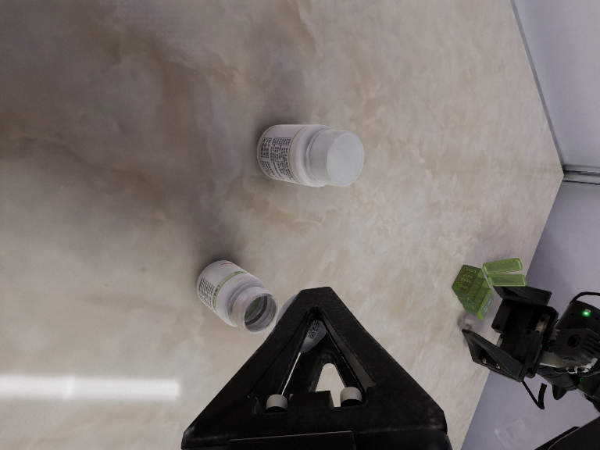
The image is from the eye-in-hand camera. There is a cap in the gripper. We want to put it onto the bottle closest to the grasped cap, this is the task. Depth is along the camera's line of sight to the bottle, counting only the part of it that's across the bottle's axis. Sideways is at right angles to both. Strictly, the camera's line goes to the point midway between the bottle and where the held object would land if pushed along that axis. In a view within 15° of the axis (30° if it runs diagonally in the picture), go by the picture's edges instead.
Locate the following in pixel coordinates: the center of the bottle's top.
[260, 314]
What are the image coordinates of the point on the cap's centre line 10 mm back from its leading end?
[310, 326]
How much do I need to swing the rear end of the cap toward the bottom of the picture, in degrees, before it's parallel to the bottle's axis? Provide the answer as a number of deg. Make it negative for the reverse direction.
-0.5
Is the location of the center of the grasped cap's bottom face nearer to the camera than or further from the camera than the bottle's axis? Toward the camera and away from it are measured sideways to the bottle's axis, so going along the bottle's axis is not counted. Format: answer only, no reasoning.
Further
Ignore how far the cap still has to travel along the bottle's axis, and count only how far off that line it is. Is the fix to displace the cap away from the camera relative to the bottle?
No
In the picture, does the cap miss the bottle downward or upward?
It misses upward in the picture.
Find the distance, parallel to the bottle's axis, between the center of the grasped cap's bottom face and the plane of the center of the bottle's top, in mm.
18.6 mm
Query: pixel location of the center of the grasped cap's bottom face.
[296, 316]
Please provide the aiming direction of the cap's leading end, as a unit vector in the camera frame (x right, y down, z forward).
[-0.67, -0.26, 0.70]
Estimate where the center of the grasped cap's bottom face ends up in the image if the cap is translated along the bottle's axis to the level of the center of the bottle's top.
[273, 302]
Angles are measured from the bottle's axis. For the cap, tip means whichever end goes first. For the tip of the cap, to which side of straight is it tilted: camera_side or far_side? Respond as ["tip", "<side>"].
["tip", "camera_side"]
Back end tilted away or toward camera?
away
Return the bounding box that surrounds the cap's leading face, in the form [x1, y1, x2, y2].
[274, 291, 315, 342]
